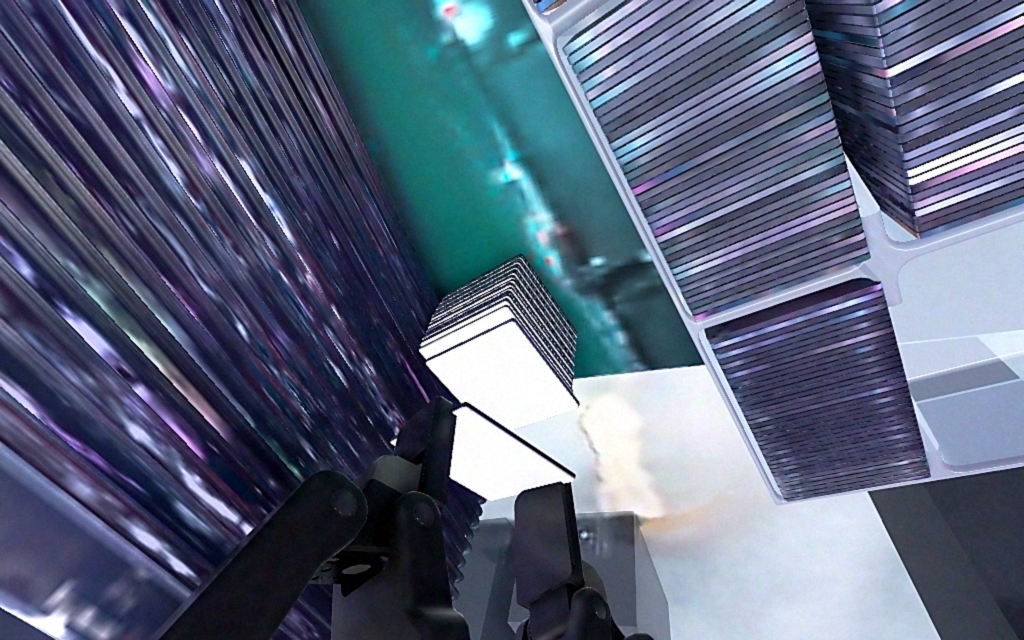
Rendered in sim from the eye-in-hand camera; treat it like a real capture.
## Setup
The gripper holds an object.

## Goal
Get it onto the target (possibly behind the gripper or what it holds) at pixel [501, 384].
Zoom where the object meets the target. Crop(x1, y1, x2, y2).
crop(380, 280, 680, 580)
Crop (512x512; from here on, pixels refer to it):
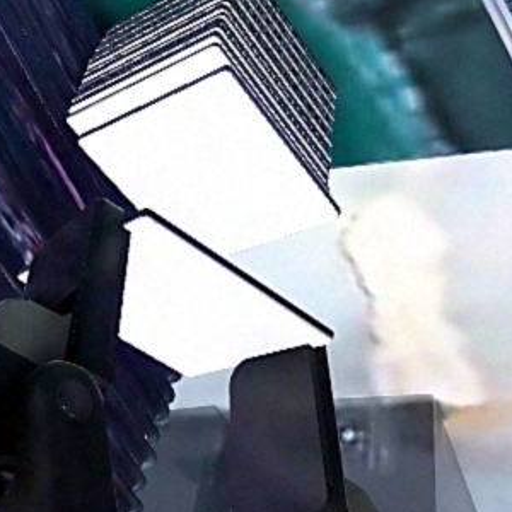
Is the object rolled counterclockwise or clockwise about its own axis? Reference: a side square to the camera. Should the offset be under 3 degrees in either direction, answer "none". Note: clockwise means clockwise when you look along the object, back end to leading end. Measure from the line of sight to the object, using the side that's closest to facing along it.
clockwise
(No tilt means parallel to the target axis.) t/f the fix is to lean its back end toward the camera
true
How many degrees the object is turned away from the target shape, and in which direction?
10° counterclockwise
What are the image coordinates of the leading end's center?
(172, 298)
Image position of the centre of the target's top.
(207, 179)
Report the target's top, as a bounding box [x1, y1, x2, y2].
[73, 66, 343, 270]
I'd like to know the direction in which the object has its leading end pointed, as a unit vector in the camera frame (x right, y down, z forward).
[0.22, -0.71, 0.66]
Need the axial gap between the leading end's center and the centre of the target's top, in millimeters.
35.5
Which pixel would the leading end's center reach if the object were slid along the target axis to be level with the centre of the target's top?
(209, 179)
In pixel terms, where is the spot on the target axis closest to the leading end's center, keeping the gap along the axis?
(170, 298)
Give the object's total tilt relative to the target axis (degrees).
12
